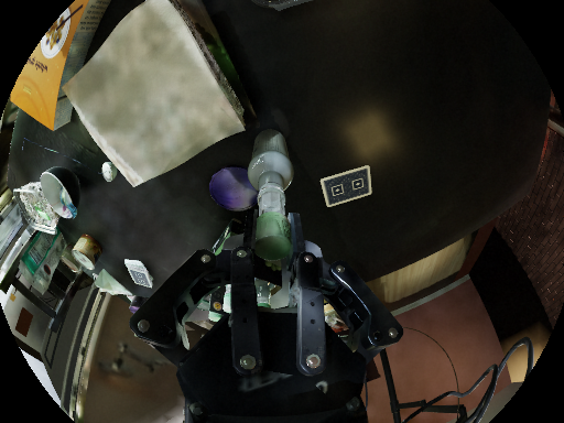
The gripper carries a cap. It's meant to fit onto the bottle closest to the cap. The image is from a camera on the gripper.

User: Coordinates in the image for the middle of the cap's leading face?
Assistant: (272, 225)

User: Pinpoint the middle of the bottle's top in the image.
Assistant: (271, 215)

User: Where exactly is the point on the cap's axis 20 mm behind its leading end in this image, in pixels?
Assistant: (272, 246)

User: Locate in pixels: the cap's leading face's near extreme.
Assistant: (271, 211)

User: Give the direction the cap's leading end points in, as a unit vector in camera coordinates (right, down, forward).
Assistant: [-0.05, -0.63, 0.78]

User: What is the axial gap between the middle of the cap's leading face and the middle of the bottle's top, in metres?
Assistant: 0.015 m

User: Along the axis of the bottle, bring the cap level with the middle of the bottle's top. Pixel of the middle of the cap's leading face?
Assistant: (271, 211)

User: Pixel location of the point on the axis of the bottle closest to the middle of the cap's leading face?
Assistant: (272, 228)

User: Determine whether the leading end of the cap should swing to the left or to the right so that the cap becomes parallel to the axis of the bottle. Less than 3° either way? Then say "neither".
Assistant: neither

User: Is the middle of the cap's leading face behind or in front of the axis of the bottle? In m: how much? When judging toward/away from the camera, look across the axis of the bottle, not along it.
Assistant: In front, 0.004 m

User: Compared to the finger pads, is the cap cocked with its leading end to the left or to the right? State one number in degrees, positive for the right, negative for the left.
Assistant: 0
